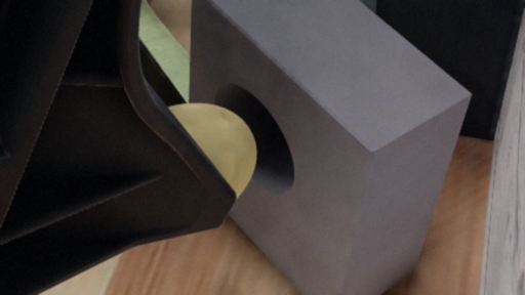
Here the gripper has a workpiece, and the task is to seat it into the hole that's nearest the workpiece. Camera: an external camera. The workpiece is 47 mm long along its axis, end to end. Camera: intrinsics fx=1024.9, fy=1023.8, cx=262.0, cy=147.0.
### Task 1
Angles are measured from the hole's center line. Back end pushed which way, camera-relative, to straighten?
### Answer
Away from the camera.
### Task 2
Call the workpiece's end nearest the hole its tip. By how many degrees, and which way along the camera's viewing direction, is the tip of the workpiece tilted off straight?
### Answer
3° away from the camera
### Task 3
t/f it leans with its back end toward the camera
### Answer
true
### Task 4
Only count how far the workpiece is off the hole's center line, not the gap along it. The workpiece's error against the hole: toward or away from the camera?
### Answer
Toward
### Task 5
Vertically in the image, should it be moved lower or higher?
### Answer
Lower
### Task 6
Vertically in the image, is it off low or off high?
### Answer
High
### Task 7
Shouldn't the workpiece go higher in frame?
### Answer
No
